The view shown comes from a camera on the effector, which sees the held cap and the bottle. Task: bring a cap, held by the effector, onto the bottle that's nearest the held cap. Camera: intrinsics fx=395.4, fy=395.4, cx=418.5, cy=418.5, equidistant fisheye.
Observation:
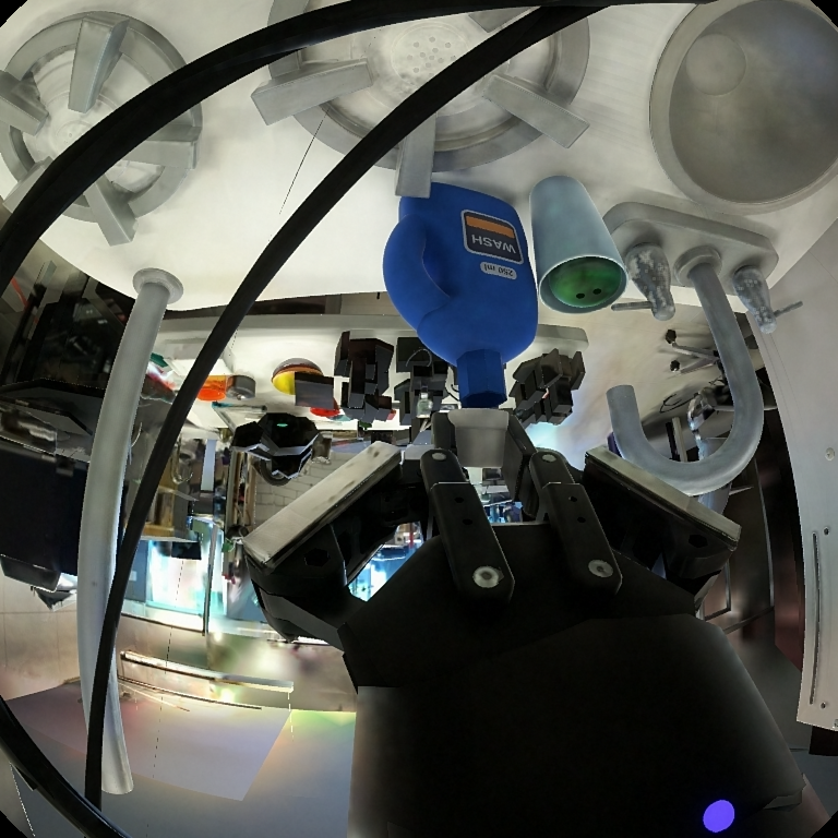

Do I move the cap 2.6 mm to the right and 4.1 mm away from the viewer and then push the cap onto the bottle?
No. That move goes the wrong way. Tilt the cap's rear end 5.8° to the right and 13.1° toward the viewer, pivoting on its leading end. Move the cap 2.6 mm to the right and 4.1 mm toward the viewer. Then slide it straight on.
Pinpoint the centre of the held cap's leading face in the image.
x=478, y=412
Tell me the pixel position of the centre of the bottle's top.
x=483, y=400
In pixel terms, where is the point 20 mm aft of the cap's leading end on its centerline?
x=477, y=460
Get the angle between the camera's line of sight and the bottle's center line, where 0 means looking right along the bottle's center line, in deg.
67.6°
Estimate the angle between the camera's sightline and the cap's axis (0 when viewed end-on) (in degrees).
82.5°
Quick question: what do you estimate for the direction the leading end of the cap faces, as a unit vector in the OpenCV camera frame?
[0.04, -0.99, 0.11]
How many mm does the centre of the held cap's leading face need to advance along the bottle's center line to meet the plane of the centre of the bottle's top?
3.4 mm
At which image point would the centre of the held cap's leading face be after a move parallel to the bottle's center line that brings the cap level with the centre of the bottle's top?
x=477, y=404
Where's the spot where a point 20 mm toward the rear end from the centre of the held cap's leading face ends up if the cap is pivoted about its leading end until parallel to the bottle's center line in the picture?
x=481, y=458
